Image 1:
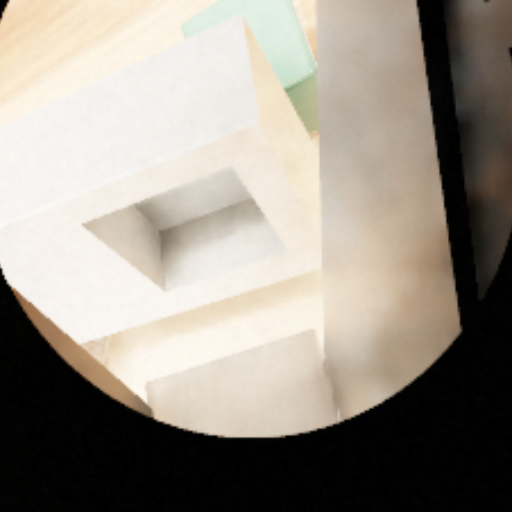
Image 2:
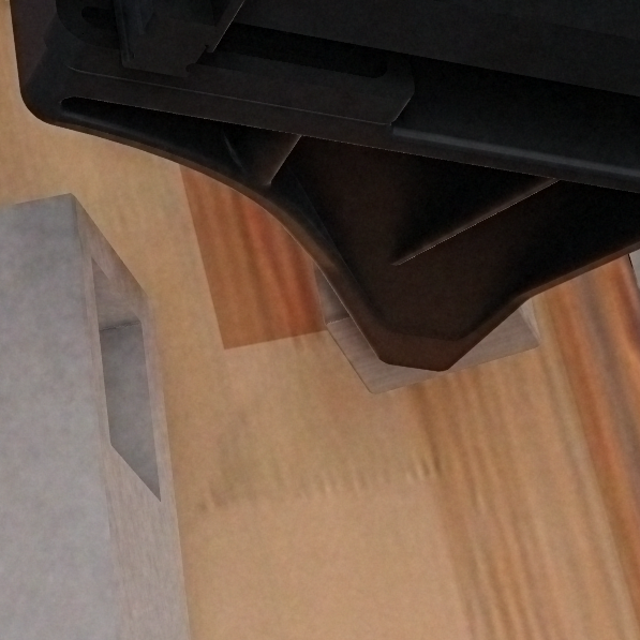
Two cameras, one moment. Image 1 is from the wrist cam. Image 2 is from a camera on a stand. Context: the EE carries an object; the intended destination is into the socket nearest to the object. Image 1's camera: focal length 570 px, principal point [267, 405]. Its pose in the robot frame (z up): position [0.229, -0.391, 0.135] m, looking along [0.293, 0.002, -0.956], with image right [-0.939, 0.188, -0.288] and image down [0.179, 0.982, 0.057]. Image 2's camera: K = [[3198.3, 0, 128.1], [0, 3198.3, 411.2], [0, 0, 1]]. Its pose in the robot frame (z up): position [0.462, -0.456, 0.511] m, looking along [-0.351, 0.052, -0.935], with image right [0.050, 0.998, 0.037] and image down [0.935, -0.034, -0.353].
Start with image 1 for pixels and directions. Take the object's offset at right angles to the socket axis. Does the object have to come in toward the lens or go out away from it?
out
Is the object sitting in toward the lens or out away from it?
in
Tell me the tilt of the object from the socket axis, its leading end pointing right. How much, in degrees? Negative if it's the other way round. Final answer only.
-3.5
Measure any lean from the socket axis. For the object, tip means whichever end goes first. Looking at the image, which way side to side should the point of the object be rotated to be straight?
Right
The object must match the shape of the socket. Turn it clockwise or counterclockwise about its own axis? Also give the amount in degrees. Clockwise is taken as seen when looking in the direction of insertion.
Counterclockwise, 5.2 degrees
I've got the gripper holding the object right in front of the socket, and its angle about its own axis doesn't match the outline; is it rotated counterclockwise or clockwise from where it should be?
It's rotated 5.2° clockwise from where it should be.
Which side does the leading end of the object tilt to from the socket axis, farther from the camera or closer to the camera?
Farther
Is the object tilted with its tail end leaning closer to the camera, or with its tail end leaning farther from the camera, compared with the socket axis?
Closer
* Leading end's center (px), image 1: [252, 383]
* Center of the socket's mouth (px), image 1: [193, 239]
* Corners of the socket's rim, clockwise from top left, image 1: [79, 224], [231, 165], [289, 251], [165, 292]
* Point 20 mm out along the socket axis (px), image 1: [203, 324]
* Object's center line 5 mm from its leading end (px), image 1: [258, 408]
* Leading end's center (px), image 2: [330, 281]
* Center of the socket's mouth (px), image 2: [126, 381]
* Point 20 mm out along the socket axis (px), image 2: [244, 359]
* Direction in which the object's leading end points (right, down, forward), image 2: [-0.93, 0.28, 0.23]
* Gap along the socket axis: 36.0 mm
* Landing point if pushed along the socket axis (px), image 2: [117, 322]
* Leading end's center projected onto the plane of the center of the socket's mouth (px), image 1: [229, 218]
